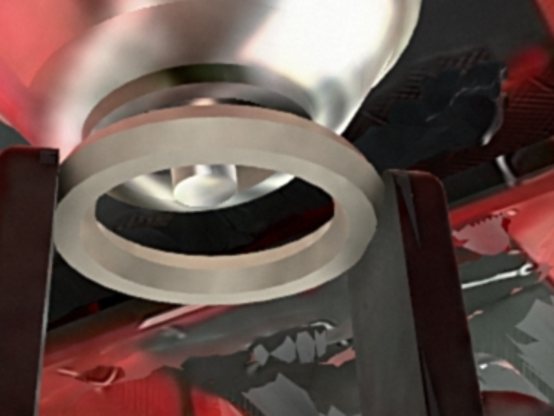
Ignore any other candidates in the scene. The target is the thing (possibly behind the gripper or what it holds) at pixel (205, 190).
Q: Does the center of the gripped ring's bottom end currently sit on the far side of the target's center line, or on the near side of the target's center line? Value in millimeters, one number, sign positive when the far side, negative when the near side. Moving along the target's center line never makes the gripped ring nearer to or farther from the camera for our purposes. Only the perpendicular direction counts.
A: -3
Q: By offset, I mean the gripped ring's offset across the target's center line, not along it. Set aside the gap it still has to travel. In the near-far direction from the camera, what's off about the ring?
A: It's too near the camera.
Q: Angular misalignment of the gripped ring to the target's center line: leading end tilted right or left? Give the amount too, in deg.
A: 6° right
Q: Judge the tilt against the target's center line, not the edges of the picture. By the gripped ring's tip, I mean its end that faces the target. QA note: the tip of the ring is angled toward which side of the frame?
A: Right
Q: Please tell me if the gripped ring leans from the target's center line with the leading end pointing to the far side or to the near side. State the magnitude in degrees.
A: 1° to the far side
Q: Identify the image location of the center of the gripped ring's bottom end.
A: x=215, y=195
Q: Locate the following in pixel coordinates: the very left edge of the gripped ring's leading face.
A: x=49, y=202
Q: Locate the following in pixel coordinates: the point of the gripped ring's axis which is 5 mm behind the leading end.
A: x=216, y=231
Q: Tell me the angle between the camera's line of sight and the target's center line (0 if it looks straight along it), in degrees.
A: 59
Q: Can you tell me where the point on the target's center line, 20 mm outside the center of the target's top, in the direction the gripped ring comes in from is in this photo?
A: x=223, y=339
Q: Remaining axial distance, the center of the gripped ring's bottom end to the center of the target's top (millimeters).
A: 3 mm
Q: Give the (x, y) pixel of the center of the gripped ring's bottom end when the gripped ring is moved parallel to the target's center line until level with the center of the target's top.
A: x=213, y=176
